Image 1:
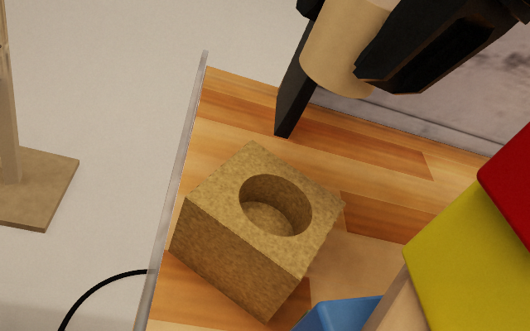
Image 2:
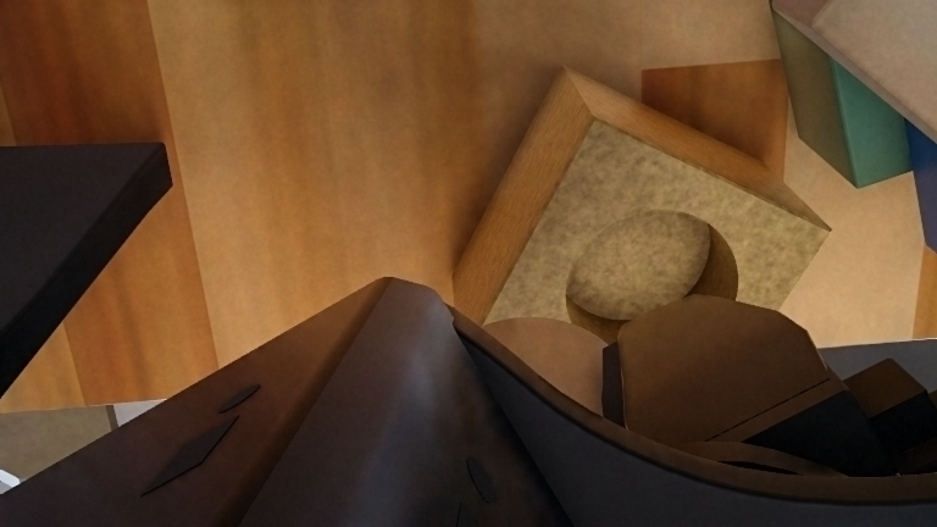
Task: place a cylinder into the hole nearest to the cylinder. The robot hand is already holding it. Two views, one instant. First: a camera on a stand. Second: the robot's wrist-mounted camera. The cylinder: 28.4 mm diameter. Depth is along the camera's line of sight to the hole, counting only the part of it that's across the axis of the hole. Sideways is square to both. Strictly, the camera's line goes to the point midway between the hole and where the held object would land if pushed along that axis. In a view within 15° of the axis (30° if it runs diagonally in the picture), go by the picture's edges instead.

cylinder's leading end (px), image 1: [335, 73]
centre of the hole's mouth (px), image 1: [276, 203]
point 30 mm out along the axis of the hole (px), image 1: [308, 147]
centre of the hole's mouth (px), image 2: [652, 290]
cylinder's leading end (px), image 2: [525, 416]
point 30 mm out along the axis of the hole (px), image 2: [698, 381]
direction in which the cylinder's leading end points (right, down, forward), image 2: [-0.04, -0.40, 0.92]
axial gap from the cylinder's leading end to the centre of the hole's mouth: 44.5 mm
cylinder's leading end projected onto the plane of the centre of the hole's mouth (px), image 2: [497, 270]
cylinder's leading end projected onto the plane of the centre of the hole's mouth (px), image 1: [288, 160]
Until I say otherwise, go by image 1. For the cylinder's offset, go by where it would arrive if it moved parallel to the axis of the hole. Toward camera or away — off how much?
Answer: 26.3 mm away from the camera.
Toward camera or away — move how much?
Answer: 26.3 mm toward the camera.
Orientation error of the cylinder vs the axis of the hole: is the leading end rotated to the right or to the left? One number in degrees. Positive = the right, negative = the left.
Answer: 0
